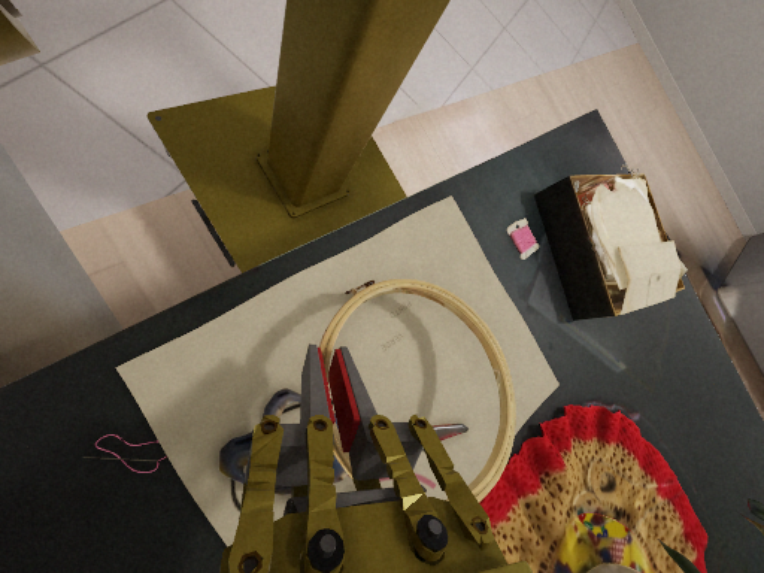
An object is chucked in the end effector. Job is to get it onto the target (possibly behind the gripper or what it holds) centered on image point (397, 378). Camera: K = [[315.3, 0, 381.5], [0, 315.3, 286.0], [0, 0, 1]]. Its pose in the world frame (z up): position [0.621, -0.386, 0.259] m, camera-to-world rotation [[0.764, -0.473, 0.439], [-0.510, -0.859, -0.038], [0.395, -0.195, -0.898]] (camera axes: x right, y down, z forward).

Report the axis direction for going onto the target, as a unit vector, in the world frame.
[0.00, 0.00, -1.00]

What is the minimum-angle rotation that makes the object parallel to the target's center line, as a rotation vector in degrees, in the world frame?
[11, -9, 0]

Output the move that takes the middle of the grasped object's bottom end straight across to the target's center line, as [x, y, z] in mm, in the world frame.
[5.9, -8.0, 0.0]

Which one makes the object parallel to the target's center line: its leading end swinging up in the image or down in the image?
Up

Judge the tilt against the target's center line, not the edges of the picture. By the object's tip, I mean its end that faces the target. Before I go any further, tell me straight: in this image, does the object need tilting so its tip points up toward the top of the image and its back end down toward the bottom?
Yes

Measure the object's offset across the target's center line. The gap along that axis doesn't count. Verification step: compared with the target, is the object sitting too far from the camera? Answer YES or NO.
NO

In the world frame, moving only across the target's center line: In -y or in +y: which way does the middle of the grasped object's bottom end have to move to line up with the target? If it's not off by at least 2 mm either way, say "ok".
-y

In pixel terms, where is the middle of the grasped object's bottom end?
(418, 379)

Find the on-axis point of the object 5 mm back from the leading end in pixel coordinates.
(421, 377)

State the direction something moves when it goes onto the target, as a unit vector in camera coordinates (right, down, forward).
[-0.40, 0.20, 0.90]

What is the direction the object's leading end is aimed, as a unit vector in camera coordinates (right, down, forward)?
[-0.41, 0.42, 0.81]

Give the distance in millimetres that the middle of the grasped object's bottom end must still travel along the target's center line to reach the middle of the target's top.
Hard to tell from this far: about 39 to 68 mm. A closer look would help.

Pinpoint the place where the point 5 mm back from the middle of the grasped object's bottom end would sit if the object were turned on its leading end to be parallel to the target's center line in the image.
(421, 379)

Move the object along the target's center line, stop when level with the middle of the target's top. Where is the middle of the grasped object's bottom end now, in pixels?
(387, 374)
